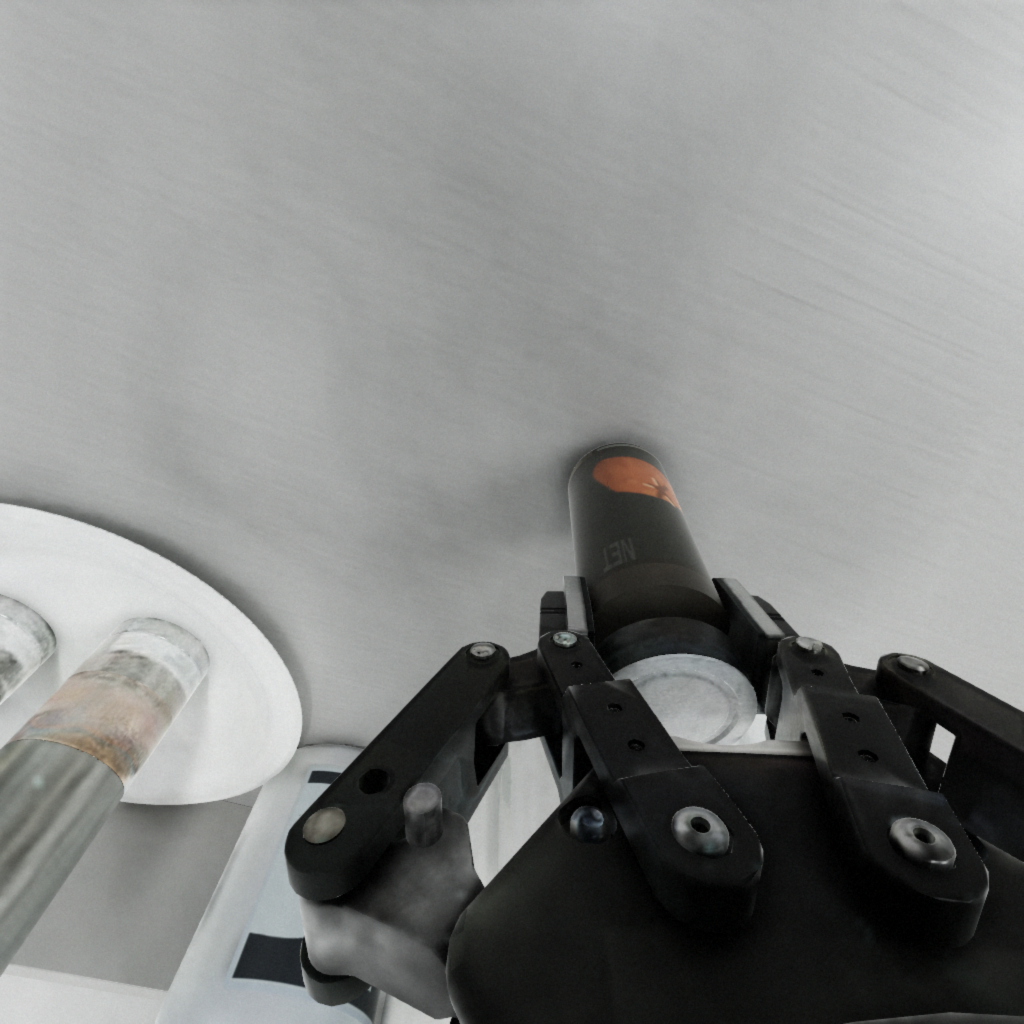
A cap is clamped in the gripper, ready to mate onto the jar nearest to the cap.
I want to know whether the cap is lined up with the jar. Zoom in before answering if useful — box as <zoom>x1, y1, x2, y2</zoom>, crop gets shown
<zoom>520, 540, 820, 840</zoom>
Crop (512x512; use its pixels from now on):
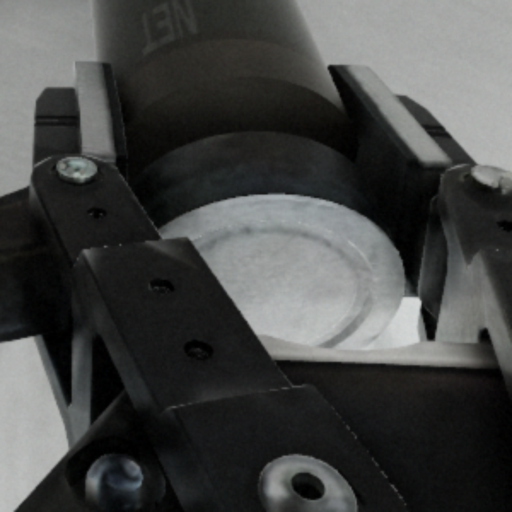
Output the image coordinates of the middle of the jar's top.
[231, 172]
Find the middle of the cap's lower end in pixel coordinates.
[241, 228]
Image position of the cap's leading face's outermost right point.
[376, 204]
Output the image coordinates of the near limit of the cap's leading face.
[218, 135]
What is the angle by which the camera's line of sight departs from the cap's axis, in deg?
50°
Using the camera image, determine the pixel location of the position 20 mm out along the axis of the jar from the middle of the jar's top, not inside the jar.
[257, 276]
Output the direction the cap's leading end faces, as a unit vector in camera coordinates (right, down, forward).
[0.04, -0.52, 0.85]
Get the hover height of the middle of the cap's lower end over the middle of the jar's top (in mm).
8.4 mm
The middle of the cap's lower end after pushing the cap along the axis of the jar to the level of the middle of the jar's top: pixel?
[231, 188]
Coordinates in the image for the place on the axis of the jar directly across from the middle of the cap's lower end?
[241, 213]
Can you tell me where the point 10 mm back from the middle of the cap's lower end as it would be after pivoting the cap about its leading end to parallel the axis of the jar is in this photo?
[254, 282]
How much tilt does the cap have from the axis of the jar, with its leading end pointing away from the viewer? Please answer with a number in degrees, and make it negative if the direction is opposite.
0
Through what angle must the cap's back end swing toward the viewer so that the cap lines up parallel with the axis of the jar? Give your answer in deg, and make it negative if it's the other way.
0
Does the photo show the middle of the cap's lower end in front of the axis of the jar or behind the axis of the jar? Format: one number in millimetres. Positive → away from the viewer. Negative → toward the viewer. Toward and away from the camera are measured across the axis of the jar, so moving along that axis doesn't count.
3.4
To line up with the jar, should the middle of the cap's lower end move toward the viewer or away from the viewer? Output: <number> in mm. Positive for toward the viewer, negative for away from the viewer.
3.4
